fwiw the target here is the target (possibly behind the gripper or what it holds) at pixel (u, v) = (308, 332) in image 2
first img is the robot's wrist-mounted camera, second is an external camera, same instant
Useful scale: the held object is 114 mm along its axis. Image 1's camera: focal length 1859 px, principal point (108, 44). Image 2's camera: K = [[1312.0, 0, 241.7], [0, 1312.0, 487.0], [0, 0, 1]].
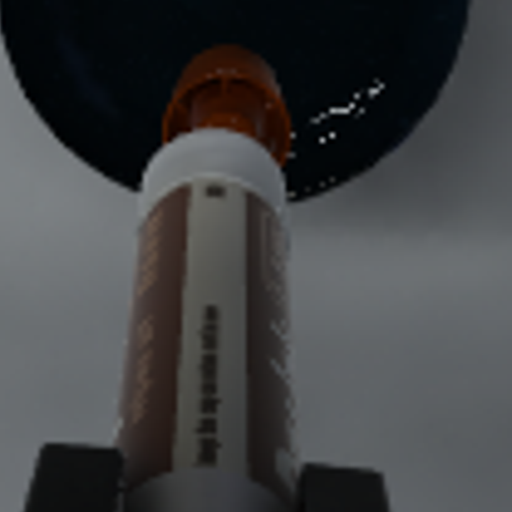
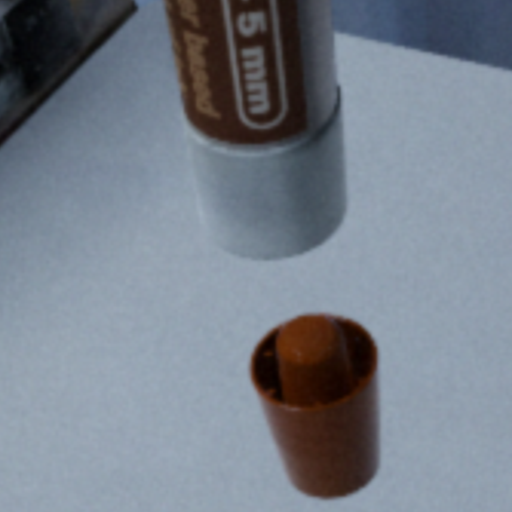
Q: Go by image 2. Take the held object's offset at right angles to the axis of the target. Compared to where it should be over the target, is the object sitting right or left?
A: left
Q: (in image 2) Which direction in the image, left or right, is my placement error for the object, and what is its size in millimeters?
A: Left, 1.3 mm
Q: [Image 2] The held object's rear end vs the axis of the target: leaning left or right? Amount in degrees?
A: 3° right
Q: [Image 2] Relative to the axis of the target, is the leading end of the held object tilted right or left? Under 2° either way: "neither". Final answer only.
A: left
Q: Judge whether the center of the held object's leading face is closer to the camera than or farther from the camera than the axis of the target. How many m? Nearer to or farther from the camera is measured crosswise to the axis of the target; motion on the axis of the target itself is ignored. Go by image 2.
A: 0.0011 m closer
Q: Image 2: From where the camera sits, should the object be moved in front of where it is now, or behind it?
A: behind
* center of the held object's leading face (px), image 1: (213, 195)
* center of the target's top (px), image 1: (226, 146)
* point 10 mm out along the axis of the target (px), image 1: (226, 168)
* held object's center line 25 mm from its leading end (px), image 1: (211, 279)
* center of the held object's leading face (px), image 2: (273, 208)
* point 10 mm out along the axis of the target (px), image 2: (298, 279)
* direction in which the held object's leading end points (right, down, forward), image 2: [0.11, 0.58, 0.81]
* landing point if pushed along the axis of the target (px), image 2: (299, 340)
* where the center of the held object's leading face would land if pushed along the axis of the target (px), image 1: (214, 143)
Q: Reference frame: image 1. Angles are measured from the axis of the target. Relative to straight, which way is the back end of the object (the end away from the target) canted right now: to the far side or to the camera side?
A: Far side
